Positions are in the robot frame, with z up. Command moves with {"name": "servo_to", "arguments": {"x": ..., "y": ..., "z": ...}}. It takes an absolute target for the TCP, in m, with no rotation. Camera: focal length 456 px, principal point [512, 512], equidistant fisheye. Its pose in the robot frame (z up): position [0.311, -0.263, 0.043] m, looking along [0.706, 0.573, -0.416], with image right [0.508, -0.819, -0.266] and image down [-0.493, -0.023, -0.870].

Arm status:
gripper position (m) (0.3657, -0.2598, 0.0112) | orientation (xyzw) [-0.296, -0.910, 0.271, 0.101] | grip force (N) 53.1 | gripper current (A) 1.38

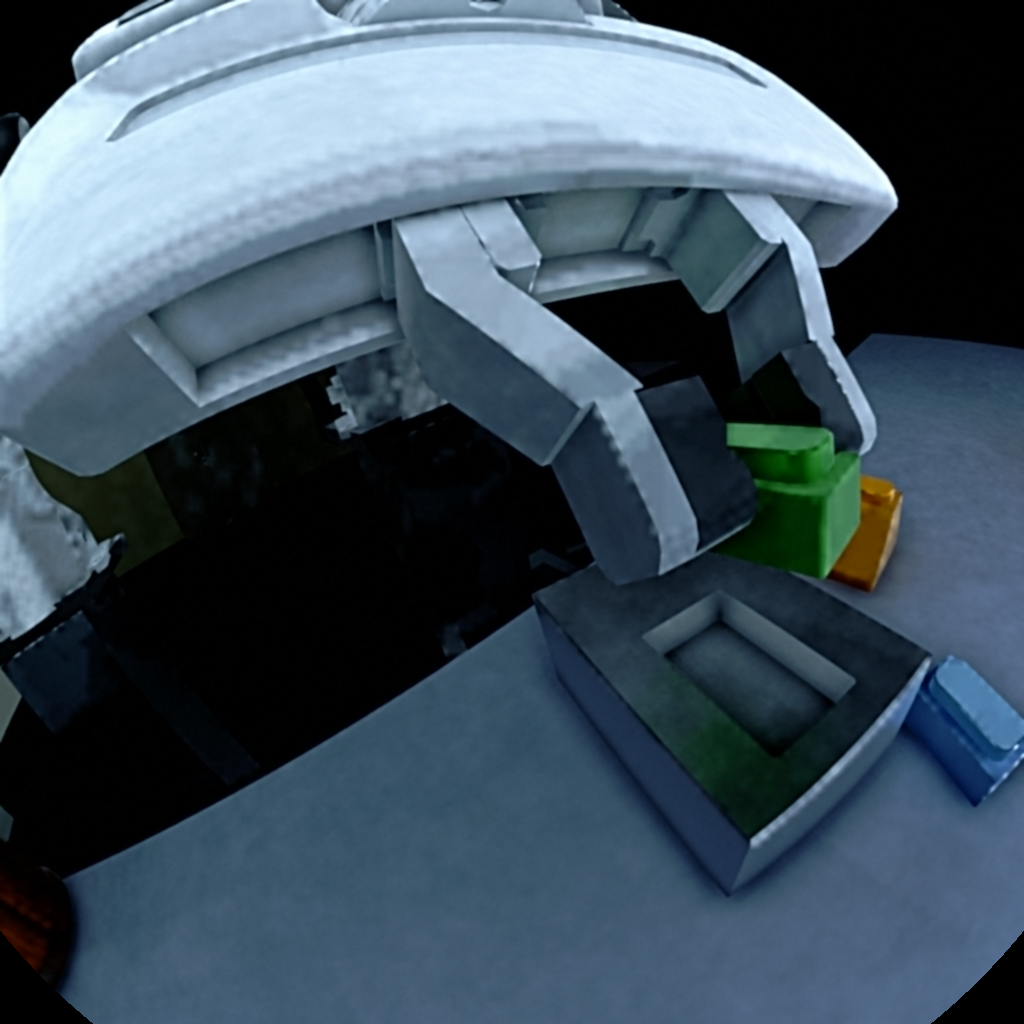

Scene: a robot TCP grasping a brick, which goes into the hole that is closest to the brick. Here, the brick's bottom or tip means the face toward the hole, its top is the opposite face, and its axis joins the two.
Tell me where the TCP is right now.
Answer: (0.3657, -0.2598, 0.0112)
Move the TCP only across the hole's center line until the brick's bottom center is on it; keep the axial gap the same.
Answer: {"name": "servo_to", "arguments": {"x": 0.3640, "y": -0.2607, "z": 0.0112}}
